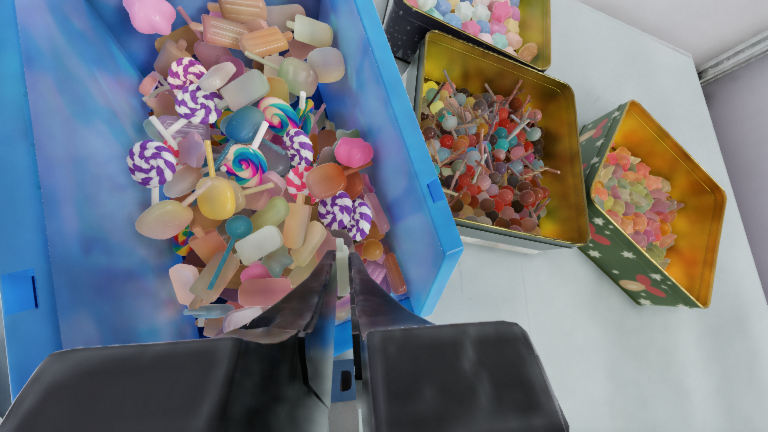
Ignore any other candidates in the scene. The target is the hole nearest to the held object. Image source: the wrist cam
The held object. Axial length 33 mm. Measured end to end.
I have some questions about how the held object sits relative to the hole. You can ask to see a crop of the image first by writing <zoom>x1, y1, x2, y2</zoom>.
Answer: <zoom>190, 160, 440, 410</zoom>
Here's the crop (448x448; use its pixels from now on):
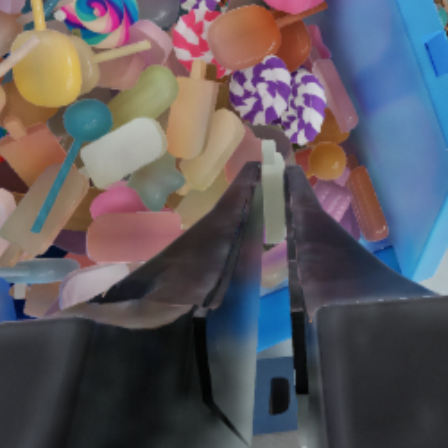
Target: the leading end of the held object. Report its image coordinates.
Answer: (276, 235)
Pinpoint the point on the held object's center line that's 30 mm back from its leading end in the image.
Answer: (272, 149)
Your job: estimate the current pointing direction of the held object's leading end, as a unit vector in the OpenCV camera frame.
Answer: [-0.02, 0.92, 0.39]
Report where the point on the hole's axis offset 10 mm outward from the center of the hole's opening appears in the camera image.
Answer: (278, 369)
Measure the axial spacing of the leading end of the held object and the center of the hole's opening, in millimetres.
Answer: 58.0 mm
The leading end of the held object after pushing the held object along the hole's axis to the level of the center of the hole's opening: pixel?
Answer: (284, 391)
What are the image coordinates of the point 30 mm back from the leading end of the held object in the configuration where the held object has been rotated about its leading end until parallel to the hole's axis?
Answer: (271, 143)
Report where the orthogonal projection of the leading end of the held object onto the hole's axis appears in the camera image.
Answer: (271, 237)
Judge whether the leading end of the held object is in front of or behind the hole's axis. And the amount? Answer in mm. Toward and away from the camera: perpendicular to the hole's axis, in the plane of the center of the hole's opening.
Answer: Behind, 1.0 mm
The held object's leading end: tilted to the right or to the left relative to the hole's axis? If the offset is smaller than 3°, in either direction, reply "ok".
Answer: ok
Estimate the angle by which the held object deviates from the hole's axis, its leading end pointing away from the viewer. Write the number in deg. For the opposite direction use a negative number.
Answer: 9
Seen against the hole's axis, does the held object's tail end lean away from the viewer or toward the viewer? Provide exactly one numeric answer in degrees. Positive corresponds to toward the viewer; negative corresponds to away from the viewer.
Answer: 9
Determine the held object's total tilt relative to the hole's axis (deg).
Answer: 9°
